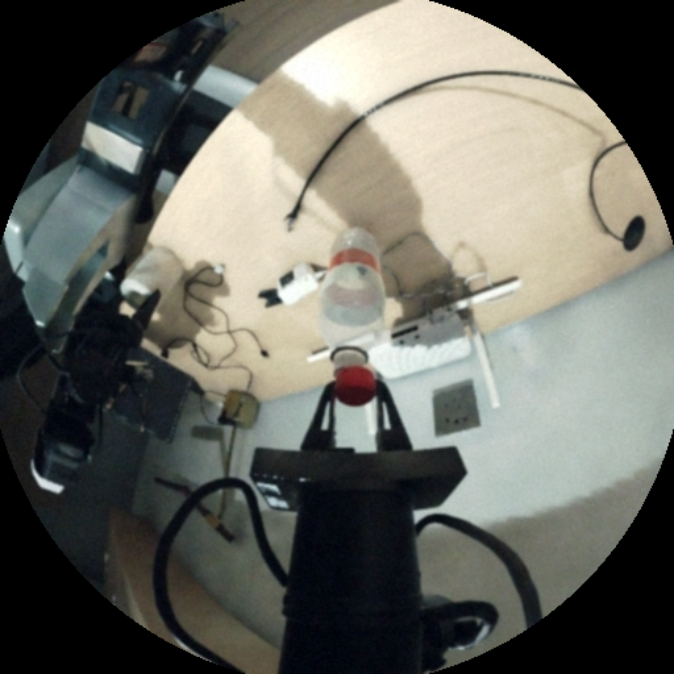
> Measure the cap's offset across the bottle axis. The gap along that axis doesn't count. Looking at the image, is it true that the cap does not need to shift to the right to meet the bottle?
Yes
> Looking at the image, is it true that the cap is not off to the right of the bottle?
No
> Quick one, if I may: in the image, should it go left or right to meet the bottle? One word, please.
left
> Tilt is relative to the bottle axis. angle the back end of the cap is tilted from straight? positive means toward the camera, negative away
+12°
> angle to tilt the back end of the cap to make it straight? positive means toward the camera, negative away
-12°
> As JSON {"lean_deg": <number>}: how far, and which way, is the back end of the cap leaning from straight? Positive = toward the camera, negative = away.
{"lean_deg": 12}
